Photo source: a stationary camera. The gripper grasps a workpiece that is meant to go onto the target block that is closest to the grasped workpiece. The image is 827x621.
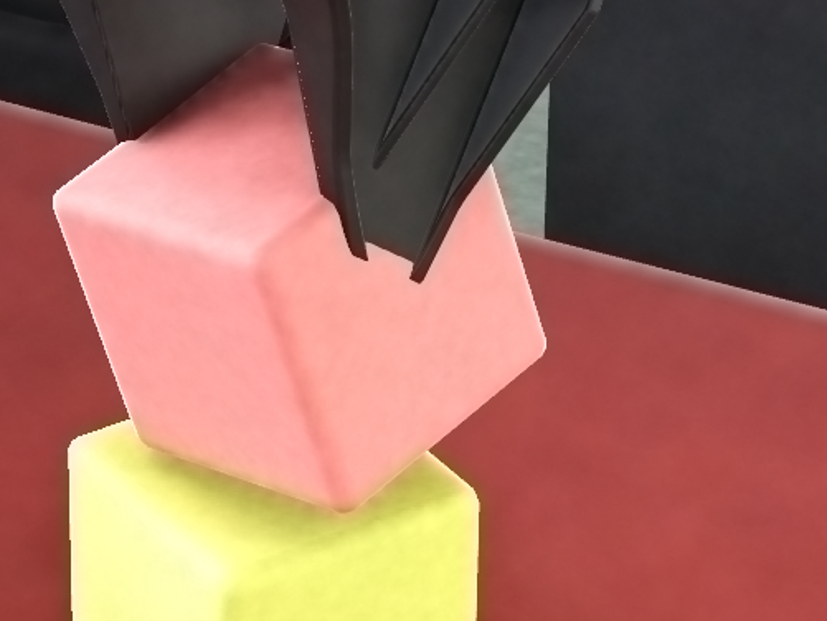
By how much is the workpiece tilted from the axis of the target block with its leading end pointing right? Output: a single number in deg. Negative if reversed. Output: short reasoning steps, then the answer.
Leading end at (344, 401)
50 mm back along its center line: (273, 191)
If it were straight, that would be at (347, 182)
The difference has a component of 73.4 px left
At about 5.21 px/mm, that's 73.4 / 5.21 = 14.1 mm
Its back end leans asin(14.1 / 50) = 16° that way, so its leading end points right
Answer: 16
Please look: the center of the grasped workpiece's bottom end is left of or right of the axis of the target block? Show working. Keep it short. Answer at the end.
Leading end at (344, 401), target block at (271, 463)
Gap along the axis ≈ 12.3 mm
Pushed straight on, it lands at (344, 453)
Its miss has a component of 72.2 px right
Scale that way ≈ 5.06 px/mm
Offset = 72.2 / 5.06 = 14.3 mm
Answer: right
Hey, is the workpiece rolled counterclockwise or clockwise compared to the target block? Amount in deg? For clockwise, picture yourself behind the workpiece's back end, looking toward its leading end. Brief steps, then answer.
Across its leading end, its midline runs from (242, 483) to (444, 320)
Matched to the target block, that would run from (223, 474) to (463, 328)
So it's rolled about 12° counterclockwise
Answer: counterclockwise, 12 degrees
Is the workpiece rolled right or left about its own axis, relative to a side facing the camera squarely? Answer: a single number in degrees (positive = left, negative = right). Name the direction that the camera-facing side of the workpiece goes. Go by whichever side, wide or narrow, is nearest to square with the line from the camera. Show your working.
Across its leading end, its midline runs from (242, 483) to (444, 320)
Square to the camera, that would run from (203, 448) to (485, 353)
So it's rolled about 35° right
Answer: -35
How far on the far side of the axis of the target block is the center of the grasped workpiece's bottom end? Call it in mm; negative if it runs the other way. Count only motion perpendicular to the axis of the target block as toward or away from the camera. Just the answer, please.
3.9
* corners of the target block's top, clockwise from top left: (66, 436), (313, 352), (479, 490), (227, 582)
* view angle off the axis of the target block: 56 degrees
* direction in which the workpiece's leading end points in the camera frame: [0.25, 0.81, 0.54]
